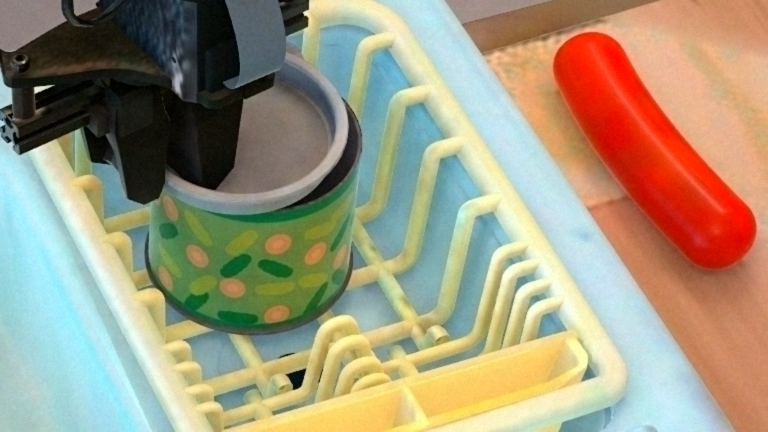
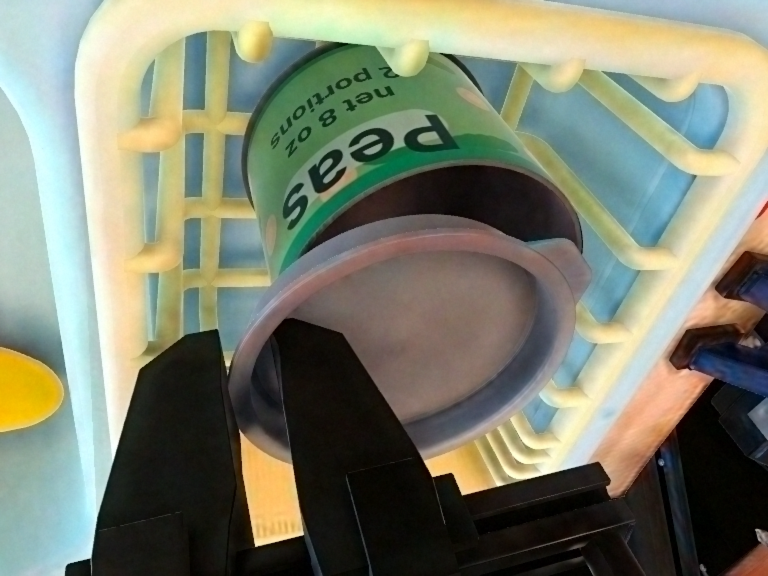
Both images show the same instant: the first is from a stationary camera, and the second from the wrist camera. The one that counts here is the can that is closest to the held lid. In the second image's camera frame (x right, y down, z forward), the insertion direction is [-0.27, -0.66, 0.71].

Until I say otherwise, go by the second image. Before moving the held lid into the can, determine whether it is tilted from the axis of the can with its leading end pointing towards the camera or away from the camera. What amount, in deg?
Towards, 1°
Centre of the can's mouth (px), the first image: (258, 136)
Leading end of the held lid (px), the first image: (236, 142)
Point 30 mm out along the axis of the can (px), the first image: (263, 66)
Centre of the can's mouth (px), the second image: (436, 297)
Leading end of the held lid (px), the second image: (395, 333)
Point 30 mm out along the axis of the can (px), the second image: (493, 415)
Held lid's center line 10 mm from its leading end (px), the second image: (409, 372)
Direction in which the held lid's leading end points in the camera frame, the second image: [-0.25, -0.68, 0.69]
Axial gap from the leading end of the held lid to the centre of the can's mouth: 5.2 mm
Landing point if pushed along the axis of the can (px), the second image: (388, 315)
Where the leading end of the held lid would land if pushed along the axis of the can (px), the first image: (236, 154)
